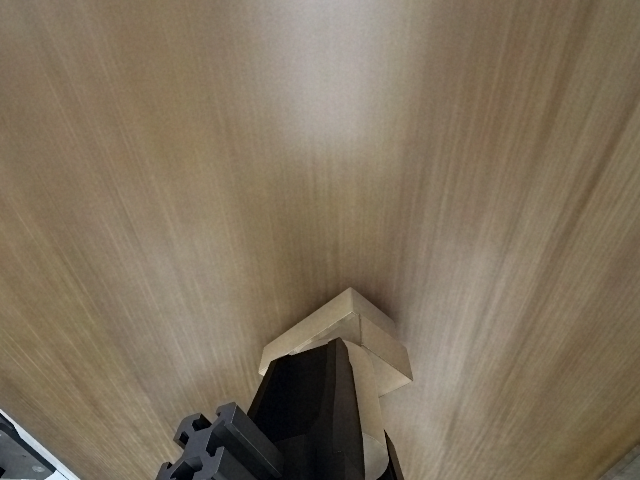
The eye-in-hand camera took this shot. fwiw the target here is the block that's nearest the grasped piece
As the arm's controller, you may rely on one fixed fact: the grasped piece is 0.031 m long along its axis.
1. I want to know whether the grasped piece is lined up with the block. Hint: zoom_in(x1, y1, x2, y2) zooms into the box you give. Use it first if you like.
zoom_in(220, 120, 580, 480)
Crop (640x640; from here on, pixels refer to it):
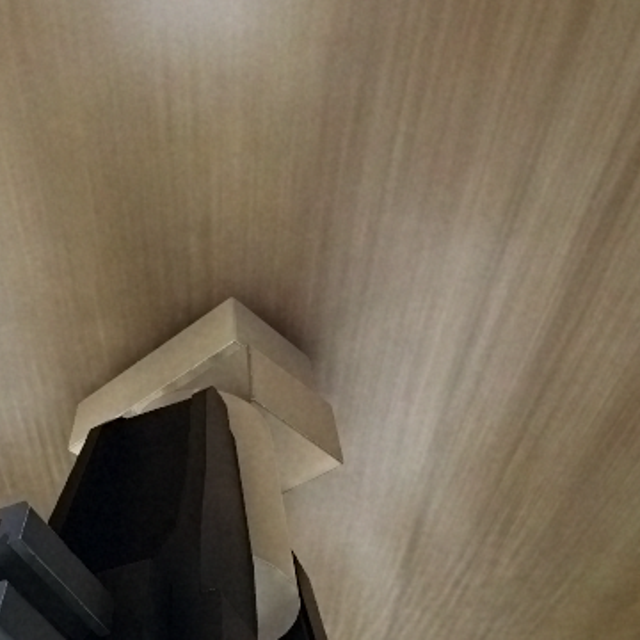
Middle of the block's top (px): (198, 487)
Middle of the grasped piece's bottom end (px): (201, 440)
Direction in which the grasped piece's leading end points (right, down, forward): [0.02, -0.45, 0.89]
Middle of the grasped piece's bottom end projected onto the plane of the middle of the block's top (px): (201, 428)
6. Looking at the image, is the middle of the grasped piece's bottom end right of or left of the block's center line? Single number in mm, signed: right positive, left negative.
0
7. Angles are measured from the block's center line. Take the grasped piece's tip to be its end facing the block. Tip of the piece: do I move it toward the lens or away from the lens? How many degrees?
Toward the lens, 7°
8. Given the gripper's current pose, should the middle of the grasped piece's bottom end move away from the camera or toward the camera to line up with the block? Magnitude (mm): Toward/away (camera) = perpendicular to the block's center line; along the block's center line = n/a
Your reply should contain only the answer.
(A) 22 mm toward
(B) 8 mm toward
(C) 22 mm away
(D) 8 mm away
C
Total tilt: 7 deg
